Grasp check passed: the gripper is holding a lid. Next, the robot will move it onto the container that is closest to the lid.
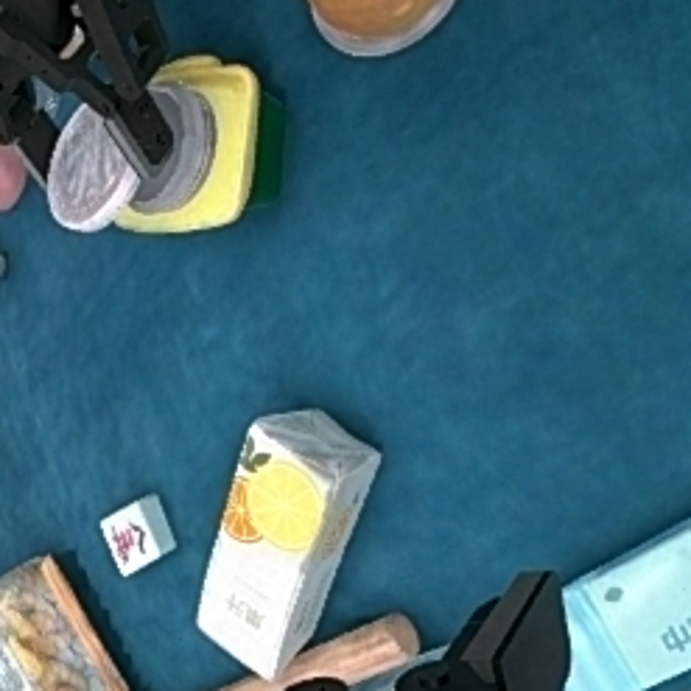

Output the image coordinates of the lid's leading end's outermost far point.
(66, 159)
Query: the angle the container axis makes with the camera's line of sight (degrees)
46°
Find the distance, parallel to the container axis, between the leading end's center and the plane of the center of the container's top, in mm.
16.0 mm
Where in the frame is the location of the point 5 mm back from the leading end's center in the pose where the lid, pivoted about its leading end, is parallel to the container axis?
(96, 161)
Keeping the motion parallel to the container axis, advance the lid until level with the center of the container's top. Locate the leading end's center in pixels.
(127, 164)
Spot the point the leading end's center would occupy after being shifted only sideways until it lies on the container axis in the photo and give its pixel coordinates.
(120, 143)
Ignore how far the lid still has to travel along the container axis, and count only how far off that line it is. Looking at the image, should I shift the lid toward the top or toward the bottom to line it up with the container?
Shift it toward the top of the image.
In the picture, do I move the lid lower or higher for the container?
Move it higher in the picture.
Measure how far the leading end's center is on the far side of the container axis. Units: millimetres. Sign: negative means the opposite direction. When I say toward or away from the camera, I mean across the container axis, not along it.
9.6
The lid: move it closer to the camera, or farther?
Closer
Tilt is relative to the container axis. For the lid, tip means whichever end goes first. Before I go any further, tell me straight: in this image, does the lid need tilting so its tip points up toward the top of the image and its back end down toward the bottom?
Yes
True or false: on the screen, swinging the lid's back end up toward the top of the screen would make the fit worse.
True
